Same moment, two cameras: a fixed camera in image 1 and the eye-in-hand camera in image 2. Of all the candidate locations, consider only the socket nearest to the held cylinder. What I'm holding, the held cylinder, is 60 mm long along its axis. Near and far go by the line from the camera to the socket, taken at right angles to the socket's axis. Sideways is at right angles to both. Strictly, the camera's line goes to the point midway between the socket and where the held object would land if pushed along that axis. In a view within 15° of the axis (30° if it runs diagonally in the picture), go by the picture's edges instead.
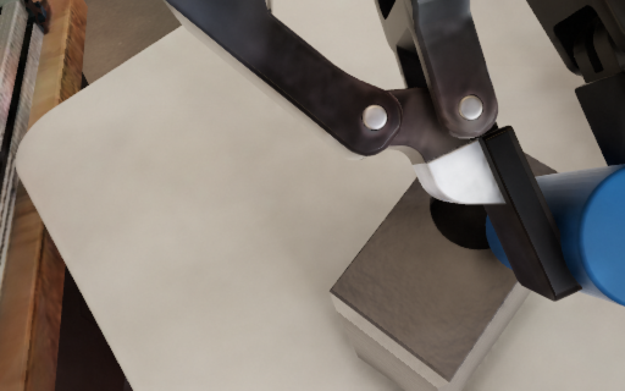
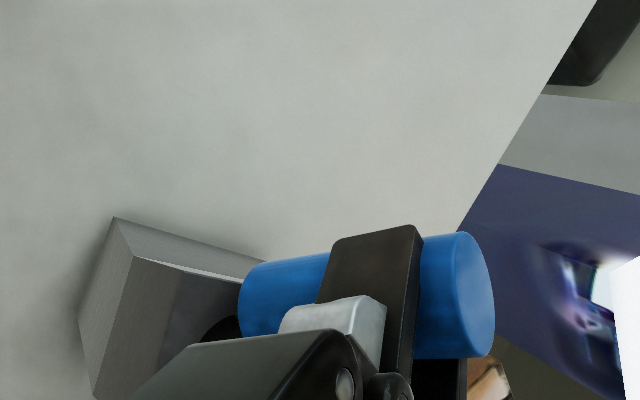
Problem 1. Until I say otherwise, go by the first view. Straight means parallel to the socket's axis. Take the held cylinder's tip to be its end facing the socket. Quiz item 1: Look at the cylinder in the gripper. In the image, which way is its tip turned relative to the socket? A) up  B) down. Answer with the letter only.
A
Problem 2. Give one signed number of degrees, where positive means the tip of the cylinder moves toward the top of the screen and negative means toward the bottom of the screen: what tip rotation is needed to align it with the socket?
-20
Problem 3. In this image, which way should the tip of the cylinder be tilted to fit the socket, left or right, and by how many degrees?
Right, 5 degrees
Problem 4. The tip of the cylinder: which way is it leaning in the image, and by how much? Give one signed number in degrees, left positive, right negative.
5°
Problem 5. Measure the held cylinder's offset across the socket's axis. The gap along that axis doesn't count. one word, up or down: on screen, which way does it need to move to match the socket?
up
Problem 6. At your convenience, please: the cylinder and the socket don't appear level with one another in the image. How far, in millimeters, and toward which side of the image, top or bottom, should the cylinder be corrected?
Toward the top, 11 mm
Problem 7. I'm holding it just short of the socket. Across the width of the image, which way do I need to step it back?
To the left.
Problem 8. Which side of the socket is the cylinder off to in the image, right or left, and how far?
Right, 14 mm
